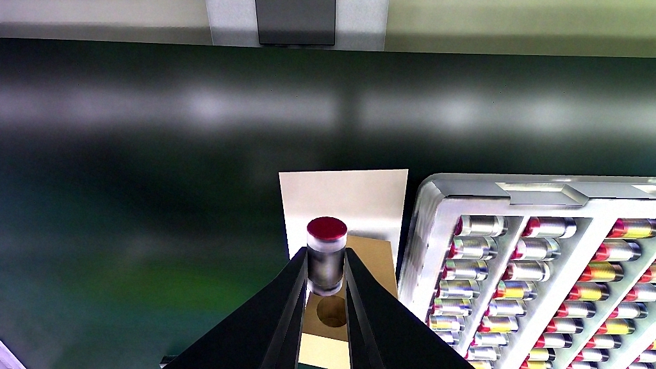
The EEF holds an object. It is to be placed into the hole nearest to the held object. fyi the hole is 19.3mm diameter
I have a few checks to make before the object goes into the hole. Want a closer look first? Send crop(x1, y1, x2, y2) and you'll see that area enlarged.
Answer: crop(220, 189, 400, 369)
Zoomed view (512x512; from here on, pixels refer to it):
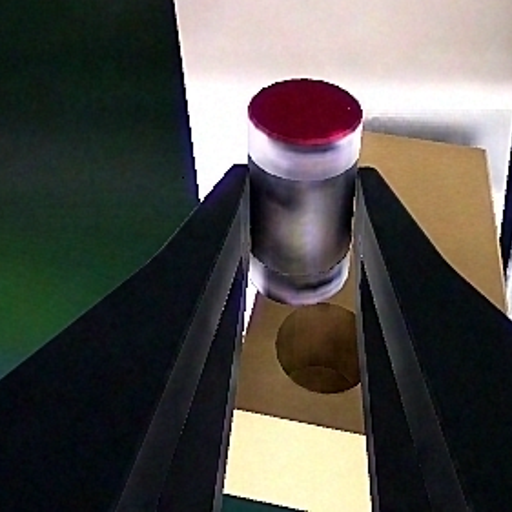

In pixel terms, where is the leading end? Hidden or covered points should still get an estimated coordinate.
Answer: (297, 264)

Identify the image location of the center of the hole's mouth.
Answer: (325, 345)

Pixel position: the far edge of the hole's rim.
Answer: (327, 302)

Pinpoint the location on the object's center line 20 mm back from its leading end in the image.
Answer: (301, 175)

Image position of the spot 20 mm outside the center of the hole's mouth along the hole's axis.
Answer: (333, 272)

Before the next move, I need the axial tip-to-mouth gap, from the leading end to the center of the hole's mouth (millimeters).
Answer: 21

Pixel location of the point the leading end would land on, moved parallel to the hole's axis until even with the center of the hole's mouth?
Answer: (291, 342)

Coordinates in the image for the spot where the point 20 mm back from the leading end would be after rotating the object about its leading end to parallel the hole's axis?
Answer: (303, 179)

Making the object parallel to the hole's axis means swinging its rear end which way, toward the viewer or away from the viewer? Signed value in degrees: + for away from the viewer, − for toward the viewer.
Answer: -2.6

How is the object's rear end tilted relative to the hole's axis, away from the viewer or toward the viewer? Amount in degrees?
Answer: 2.6 degrees away

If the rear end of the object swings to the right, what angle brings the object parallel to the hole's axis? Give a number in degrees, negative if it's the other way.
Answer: +1.1

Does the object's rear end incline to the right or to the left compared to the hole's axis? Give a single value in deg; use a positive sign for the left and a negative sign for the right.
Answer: +1.1
